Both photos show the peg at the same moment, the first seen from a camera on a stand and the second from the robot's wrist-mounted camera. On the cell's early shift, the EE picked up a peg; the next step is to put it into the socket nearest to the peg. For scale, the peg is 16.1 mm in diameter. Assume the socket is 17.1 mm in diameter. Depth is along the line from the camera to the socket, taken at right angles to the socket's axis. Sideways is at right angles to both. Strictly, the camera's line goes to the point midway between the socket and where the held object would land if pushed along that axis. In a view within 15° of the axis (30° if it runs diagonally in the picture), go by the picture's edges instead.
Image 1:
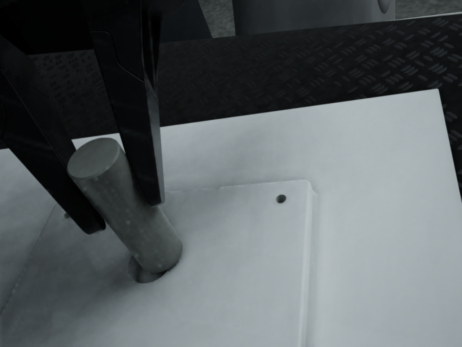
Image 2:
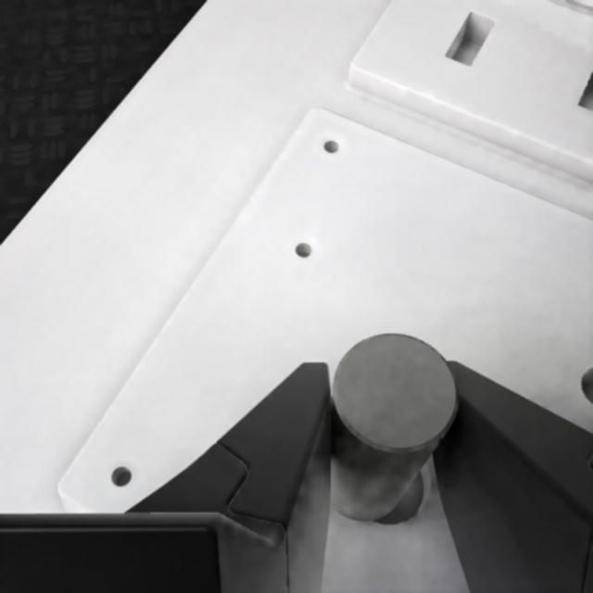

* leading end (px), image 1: (161, 253)
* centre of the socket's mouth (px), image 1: (150, 260)
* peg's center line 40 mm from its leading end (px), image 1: (108, 179)
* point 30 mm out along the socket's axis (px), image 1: (109, 209)
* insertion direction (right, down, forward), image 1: [0.30, 0.66, 0.69]
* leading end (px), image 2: (361, 478)
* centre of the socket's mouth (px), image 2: (386, 477)
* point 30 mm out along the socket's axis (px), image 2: (413, 435)
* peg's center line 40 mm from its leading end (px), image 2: (387, 412)
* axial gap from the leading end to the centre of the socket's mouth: 0.8 mm
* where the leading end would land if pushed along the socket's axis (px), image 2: (361, 479)
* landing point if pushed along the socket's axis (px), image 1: (162, 254)

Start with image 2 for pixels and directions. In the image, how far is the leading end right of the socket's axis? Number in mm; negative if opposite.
-4.8

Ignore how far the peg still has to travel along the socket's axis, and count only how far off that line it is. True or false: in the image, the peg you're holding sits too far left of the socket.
True

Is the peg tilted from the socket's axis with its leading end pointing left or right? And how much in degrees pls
right, 1 degree

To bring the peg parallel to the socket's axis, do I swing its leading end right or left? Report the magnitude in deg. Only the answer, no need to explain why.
left, 1 degree

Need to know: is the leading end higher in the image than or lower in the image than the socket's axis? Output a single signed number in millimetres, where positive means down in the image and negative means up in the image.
0.3

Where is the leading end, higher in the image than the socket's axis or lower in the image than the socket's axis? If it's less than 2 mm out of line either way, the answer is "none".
none

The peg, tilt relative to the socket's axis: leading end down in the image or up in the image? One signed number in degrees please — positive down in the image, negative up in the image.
1
